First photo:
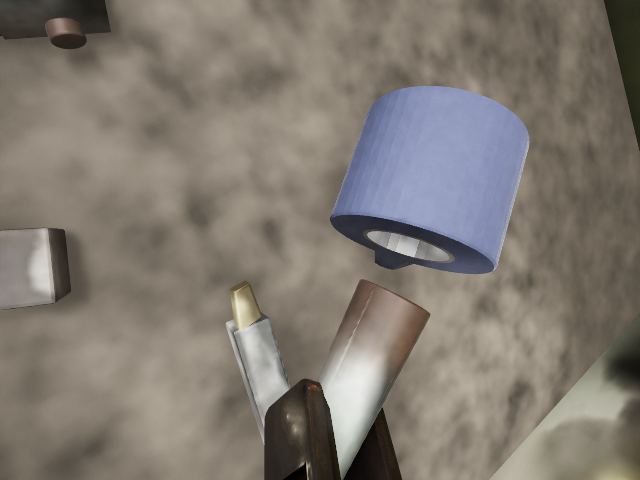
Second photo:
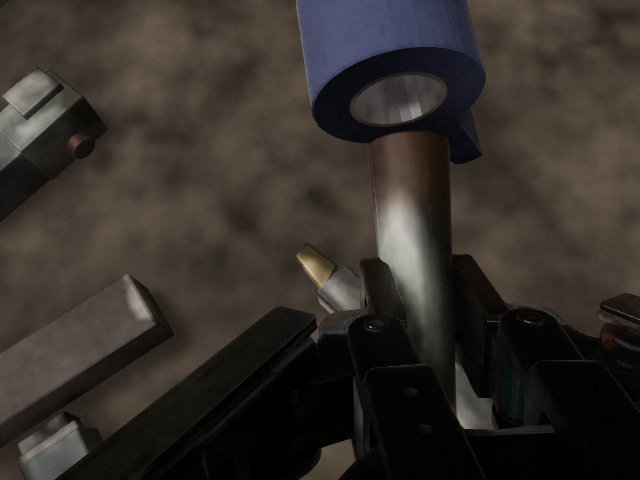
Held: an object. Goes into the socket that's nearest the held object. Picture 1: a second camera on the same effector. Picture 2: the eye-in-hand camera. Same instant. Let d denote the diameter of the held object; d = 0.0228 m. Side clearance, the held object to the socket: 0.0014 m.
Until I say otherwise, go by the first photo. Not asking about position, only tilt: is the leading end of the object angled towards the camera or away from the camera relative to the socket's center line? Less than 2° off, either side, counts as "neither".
neither
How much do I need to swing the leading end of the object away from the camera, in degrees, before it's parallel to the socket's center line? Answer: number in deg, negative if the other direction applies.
0.8
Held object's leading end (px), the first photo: [394, 295]
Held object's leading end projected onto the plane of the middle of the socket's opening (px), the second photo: [397, 98]
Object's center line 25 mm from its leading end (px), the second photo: [413, 233]
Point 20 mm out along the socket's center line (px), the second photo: [410, 162]
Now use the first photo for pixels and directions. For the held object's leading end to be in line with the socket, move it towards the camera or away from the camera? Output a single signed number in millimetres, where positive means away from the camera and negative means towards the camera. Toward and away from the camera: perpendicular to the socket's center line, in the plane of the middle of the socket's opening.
1.3
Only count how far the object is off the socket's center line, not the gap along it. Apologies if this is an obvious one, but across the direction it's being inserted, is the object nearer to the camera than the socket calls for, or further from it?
nearer
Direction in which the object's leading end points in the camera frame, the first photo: [0.46, -0.88, 0.11]
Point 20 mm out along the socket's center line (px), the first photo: [387, 309]
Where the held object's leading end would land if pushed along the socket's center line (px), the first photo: [410, 246]
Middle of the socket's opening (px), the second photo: [398, 101]
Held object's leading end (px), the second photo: [407, 146]
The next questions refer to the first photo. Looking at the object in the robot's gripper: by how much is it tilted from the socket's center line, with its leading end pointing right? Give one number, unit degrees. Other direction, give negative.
8.6
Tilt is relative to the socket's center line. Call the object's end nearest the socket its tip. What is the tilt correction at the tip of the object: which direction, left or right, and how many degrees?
Left, 8.6°
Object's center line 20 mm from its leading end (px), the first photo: [364, 357]
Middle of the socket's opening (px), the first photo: [406, 246]
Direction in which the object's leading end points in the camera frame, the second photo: [-0.03, -0.97, 0.23]
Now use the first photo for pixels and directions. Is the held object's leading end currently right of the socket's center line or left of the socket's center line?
Right
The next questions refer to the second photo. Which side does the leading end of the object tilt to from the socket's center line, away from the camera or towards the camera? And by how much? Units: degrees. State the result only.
4.9° towards
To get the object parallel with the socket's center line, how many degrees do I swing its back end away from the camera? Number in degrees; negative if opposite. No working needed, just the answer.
-4.9
